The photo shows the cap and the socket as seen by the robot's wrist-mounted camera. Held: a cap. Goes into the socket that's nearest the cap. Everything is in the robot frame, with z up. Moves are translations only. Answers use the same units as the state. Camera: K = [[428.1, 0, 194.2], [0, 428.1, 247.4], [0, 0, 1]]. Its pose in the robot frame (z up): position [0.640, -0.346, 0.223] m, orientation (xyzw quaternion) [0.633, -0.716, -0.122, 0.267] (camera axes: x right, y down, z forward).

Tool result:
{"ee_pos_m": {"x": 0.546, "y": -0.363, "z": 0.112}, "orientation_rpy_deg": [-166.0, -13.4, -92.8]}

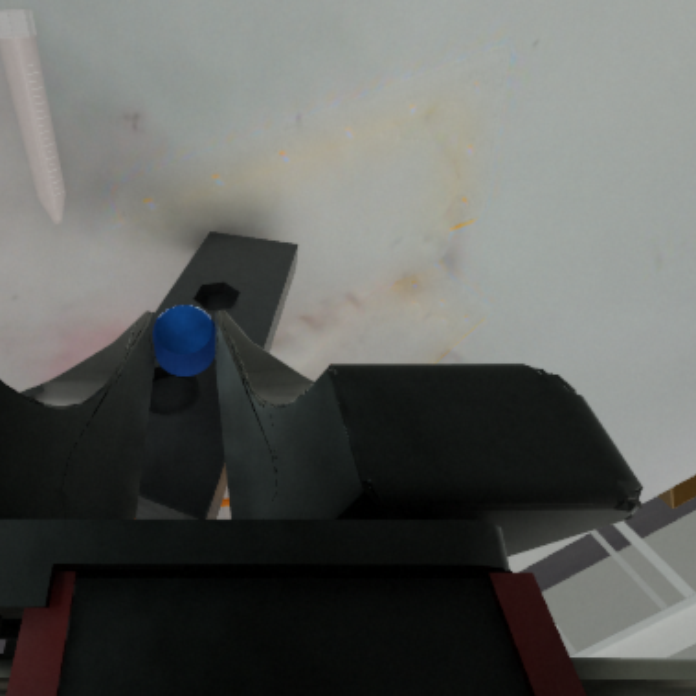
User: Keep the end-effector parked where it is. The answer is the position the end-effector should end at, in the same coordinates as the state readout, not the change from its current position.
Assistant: {"x": 0.546, "y": -0.363, "z": 0.112}
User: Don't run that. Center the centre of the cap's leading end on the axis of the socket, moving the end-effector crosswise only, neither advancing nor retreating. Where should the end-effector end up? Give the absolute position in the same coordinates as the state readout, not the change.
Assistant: {"x": 0.546, "y": -0.356, "z": 0.107}
